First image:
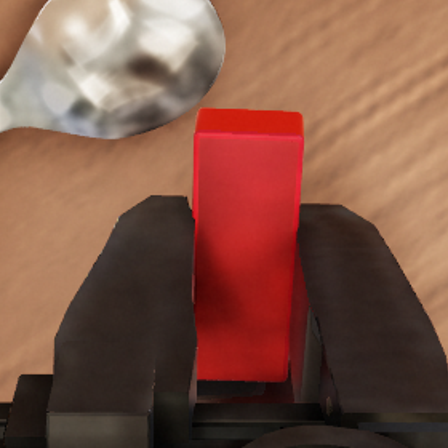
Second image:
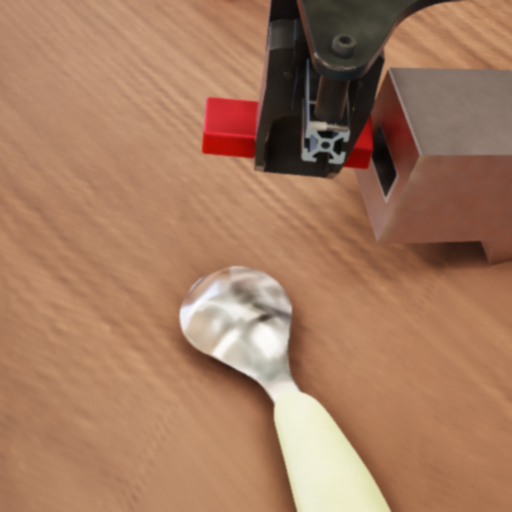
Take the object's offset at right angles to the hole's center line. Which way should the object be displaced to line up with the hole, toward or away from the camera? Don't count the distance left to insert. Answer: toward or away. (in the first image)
away

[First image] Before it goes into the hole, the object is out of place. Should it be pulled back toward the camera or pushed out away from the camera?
Pushed out

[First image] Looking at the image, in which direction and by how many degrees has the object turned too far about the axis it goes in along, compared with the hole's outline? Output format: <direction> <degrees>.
counterclockwise 4

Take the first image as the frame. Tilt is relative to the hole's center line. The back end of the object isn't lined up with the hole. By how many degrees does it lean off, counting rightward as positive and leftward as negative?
+15°

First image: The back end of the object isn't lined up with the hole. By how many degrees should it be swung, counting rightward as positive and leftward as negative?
-15°

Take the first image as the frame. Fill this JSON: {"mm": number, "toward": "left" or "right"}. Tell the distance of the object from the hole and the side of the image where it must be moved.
{"mm": 6, "toward": "left"}

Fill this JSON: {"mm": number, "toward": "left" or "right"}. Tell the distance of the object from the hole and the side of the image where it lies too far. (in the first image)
{"mm": 6, "toward": "right"}

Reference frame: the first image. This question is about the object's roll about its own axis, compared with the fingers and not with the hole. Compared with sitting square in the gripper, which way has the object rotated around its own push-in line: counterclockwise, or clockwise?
It has rotated clockwise, by 2 degrees.

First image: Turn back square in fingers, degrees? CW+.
-2°

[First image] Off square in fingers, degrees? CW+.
+2°
